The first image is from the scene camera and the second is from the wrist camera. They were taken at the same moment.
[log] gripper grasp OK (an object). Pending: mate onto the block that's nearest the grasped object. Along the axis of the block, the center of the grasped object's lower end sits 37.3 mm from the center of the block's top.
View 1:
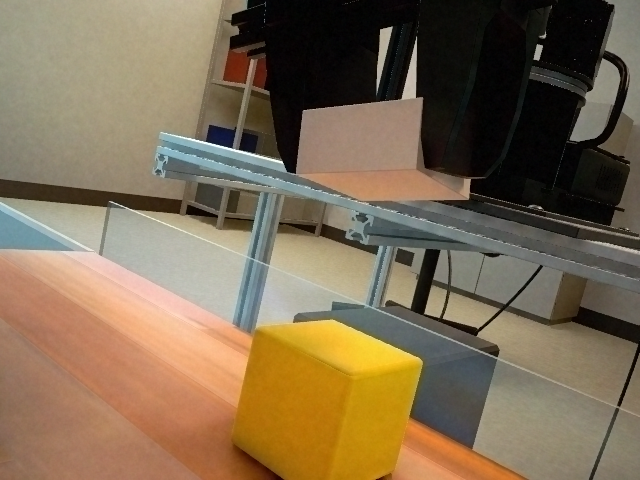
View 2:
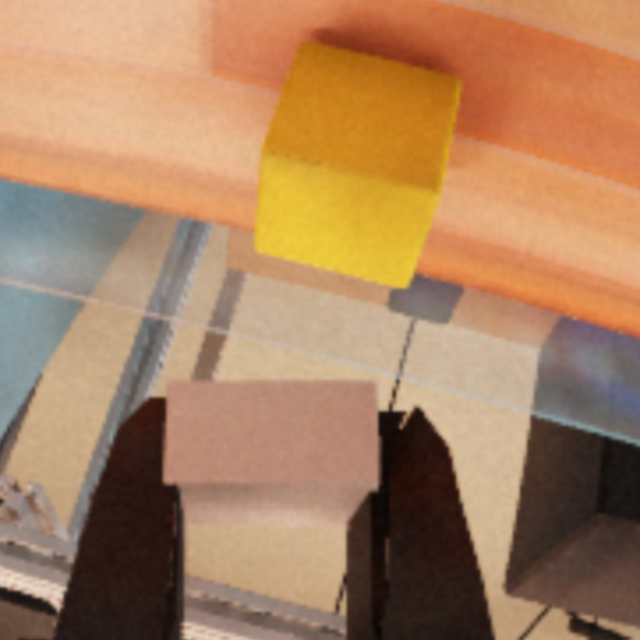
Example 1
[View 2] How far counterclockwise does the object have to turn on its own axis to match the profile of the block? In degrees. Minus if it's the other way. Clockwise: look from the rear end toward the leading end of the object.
-5.0
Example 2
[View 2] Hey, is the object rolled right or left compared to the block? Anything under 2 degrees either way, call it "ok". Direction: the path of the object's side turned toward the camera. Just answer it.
left
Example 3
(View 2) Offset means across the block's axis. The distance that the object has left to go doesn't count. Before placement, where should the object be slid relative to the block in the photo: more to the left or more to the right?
It should be slid more to the right.
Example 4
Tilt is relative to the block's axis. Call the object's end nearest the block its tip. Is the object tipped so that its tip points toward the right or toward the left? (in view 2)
Its tip points toward the left.
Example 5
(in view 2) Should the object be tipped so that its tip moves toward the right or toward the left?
Its tip should move toward the right.
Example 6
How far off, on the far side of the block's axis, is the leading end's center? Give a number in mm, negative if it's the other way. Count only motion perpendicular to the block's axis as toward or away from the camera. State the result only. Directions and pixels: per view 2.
0.0
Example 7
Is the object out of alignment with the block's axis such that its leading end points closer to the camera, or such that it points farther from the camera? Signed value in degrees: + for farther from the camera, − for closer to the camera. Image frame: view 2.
-5.7
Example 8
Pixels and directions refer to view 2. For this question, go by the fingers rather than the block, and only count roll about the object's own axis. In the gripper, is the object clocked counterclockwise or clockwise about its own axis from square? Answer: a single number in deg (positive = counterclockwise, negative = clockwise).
5.7
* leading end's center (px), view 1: (384, 187)
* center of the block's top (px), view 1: (340, 342)
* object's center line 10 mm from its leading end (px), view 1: (388, 144)
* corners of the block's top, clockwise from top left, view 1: (252, 324), (332, 317), (426, 359), (352, 375)
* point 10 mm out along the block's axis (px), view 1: (350, 301)
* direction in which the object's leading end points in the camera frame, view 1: [-0.11, 0.99, -0.11]
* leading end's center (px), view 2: (275, 413)
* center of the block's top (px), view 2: (339, 226)
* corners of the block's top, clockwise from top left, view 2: (258, 150), (442, 195), (407, 293), (251, 254)
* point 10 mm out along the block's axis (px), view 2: (326, 272)
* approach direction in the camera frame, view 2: [0.26, -0.89, 0.36]
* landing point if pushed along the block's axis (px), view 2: (329, 223)
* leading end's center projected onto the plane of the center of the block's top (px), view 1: (346, 345)
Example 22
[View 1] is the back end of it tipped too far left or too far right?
left
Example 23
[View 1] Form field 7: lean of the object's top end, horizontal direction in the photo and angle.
Left, 7.9°
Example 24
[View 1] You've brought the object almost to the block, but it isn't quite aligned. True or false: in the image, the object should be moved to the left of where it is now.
True
